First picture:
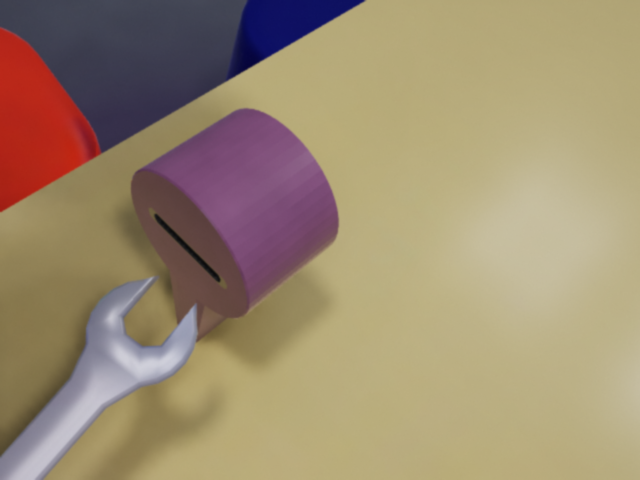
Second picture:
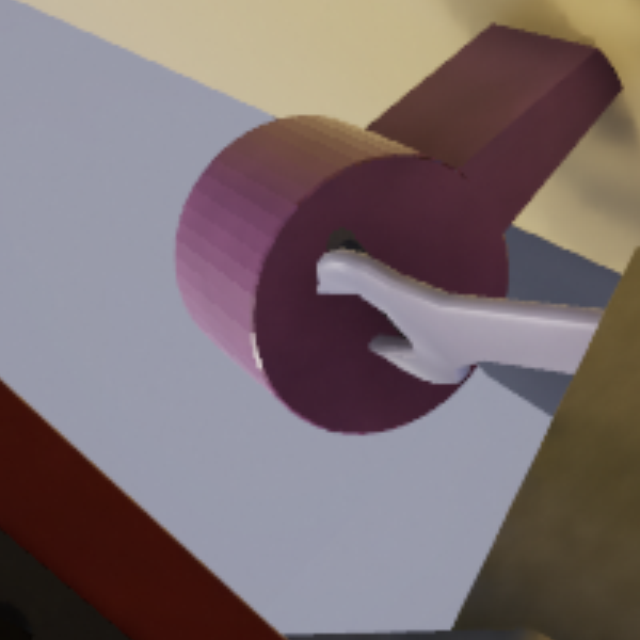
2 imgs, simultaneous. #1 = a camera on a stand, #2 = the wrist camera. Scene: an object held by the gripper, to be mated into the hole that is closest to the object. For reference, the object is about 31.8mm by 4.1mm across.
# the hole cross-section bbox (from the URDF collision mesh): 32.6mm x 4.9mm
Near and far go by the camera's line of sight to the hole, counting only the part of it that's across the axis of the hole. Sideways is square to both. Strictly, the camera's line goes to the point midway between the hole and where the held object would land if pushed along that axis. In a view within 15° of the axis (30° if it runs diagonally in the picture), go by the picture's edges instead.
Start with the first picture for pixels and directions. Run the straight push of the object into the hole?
Not yet. Swing the object's tail end 12 degrees toward the top of the picture and 8 degrees toward the viewer, pivoting on its leading end. Shift the object 9.1 mm toward the top of the picture and 15.0 mm away from the viewer. Then push it straight in.
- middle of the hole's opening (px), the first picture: (186, 247)
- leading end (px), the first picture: (178, 289)
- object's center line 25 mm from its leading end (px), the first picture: (120, 355)
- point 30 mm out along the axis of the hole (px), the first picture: (110, 301)
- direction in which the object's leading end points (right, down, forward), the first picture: [0.60, -0.73, 0.34]
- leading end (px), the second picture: (346, 312)
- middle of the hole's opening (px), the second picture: (387, 298)
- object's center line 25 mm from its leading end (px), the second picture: (421, 322)
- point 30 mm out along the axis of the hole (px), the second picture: (467, 348)
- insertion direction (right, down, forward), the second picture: [-0.52, -0.26, 0.82]
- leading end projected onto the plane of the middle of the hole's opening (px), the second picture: (310, 288)
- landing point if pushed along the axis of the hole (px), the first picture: (217, 260)
